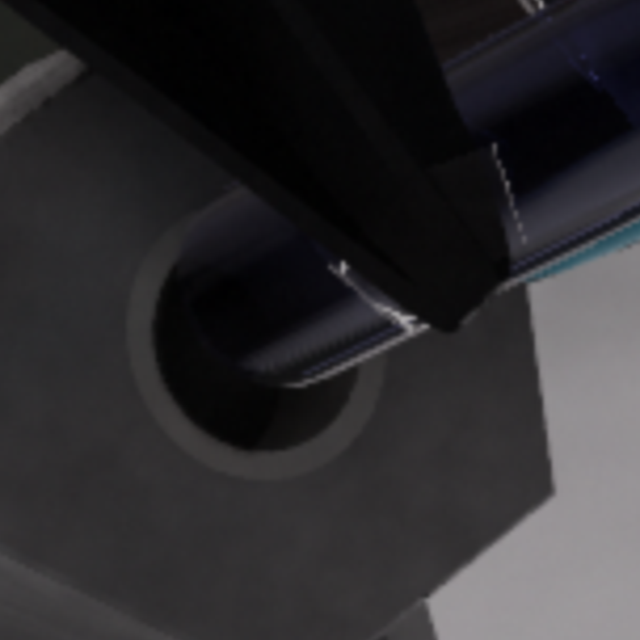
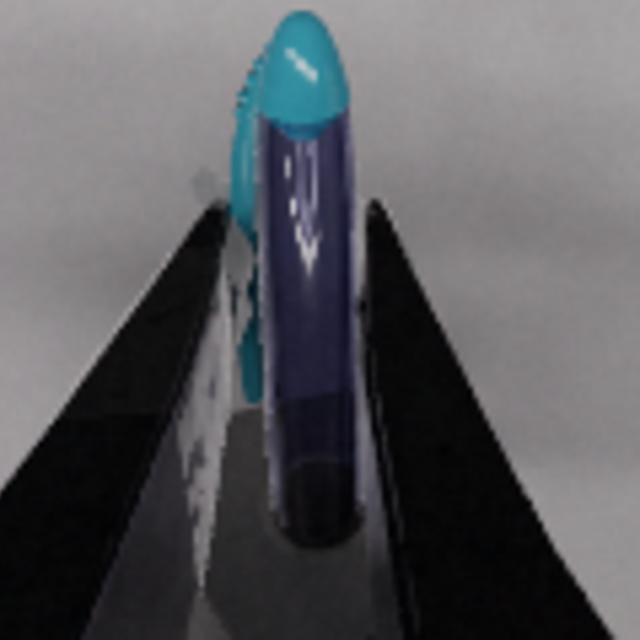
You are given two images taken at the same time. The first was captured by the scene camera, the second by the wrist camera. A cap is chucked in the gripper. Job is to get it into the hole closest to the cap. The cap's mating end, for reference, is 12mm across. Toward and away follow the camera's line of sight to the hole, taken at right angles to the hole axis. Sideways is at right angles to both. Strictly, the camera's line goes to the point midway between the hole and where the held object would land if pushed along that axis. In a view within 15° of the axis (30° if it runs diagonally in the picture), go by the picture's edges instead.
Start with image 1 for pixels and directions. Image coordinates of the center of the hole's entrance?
(257, 338)

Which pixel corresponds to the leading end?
(275, 283)

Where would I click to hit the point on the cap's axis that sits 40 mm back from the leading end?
(591, 113)

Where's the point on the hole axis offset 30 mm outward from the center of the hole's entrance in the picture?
(494, 253)

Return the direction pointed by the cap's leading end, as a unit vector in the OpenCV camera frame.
[-0.45, 0.14, 0.88]

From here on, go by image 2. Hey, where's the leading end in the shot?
(317, 494)

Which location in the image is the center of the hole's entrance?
(320, 502)

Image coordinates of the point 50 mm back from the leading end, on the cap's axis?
(306, 148)

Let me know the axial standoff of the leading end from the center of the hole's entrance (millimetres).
4.1 mm

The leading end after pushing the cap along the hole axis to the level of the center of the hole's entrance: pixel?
(317, 521)

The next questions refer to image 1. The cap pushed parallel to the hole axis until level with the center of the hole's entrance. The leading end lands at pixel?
(244, 294)

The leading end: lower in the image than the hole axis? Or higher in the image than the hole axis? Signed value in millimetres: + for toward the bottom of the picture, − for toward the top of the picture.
-2.6

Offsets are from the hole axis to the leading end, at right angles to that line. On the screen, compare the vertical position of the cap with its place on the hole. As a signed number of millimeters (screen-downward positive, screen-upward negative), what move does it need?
+2.6 mm

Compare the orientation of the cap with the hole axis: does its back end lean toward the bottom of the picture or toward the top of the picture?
Up

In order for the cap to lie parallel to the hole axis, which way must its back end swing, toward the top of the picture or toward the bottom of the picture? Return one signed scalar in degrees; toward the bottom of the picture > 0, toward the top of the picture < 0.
3

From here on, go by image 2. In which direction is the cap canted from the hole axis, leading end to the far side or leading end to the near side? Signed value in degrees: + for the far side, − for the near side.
3

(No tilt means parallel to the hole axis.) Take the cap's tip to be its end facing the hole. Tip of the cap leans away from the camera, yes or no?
Yes

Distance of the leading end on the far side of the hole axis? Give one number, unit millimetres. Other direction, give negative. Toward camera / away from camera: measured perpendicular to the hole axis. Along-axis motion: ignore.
-2.5

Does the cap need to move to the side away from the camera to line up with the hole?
Yes
